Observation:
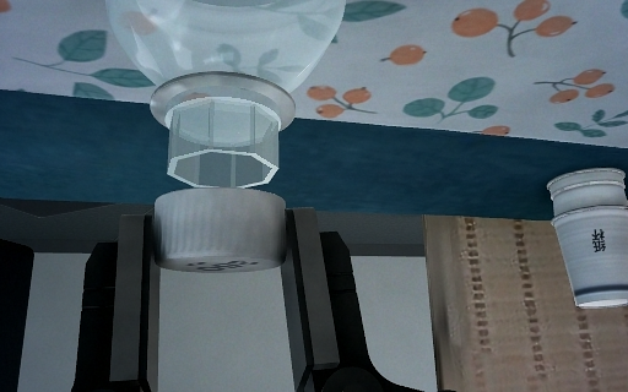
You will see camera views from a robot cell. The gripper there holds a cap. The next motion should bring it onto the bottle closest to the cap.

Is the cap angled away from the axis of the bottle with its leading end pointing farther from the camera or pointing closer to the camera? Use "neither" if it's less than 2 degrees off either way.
Closer
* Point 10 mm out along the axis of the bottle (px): (221, 215)
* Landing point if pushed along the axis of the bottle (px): (221, 187)
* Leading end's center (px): (221, 203)
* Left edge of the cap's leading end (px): (155, 202)

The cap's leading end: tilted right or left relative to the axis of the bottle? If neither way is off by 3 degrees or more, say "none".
none
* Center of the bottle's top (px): (222, 171)
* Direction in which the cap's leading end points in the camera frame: [-0.03, -0.97, 0.24]

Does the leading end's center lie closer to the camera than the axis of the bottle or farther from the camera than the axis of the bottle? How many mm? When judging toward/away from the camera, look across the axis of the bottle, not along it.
10 mm farther
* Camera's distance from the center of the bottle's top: 13.4 cm
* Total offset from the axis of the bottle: 10 mm
